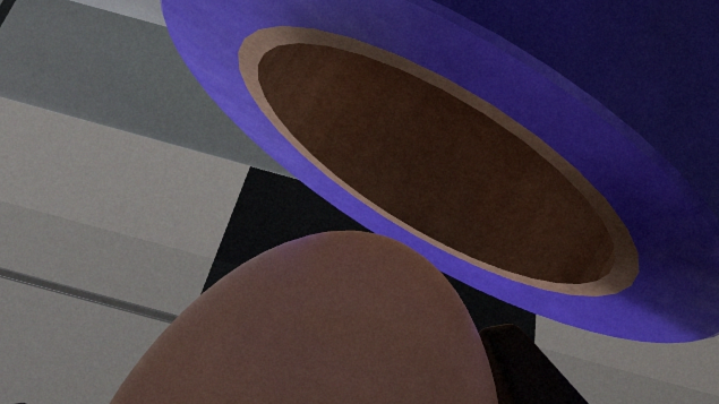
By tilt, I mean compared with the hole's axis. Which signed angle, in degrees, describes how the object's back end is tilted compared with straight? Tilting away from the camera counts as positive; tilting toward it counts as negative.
-4.1°

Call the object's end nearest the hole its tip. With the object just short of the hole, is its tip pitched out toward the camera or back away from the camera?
Back away from the camera

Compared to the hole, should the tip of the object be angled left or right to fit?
Right.

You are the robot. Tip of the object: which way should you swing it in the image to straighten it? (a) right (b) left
a

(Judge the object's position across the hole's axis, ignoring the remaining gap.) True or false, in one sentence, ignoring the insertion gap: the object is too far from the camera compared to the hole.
True, it is too far from the camera.

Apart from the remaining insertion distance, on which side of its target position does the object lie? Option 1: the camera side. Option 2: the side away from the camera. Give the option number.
2
